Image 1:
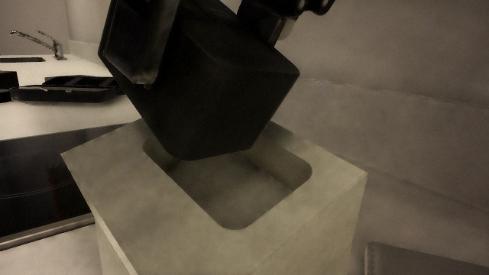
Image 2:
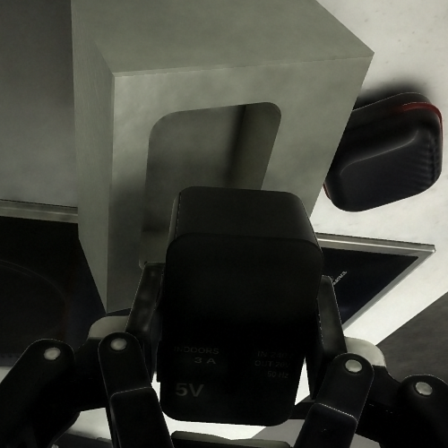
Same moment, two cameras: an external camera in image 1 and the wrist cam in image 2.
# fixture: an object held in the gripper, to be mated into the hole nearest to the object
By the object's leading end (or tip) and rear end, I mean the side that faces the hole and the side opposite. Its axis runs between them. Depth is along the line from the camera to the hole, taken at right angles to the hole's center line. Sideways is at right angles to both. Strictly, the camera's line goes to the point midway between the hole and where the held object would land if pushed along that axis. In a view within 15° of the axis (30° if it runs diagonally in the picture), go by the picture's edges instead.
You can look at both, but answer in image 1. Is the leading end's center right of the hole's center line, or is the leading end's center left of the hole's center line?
left

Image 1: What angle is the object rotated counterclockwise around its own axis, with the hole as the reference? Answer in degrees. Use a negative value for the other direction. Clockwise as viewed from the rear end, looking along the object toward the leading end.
1

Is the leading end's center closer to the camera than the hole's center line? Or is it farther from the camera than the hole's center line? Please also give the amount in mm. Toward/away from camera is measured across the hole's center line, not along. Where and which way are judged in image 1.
17.9 mm farther

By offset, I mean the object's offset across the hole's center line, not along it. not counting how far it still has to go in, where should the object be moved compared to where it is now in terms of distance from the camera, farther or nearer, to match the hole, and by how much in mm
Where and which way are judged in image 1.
nearer, 17.9 mm

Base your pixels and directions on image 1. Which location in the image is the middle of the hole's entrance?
(221, 156)

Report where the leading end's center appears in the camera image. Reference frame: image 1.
(176, 98)

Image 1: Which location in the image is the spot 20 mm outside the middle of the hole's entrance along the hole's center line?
(216, 120)

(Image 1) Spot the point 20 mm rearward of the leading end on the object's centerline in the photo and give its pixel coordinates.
(192, 61)

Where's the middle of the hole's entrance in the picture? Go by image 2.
(204, 196)

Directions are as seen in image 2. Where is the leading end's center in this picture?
(230, 279)

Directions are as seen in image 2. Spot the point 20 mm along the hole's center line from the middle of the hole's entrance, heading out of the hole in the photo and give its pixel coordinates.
(225, 232)

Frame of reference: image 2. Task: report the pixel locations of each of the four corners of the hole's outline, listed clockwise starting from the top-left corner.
(151, 114), (286, 99), (242, 254), (137, 275)

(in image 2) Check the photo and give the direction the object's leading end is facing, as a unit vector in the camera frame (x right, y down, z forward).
[0.03, -0.51, 0.86]

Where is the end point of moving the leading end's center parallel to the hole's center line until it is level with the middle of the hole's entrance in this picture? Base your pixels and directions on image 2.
(207, 237)

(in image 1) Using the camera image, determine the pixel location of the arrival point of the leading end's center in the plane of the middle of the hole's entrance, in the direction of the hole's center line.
(185, 139)

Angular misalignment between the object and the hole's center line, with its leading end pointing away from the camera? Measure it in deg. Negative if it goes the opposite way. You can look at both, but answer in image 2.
29

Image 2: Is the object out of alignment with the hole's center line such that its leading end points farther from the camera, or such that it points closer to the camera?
farther
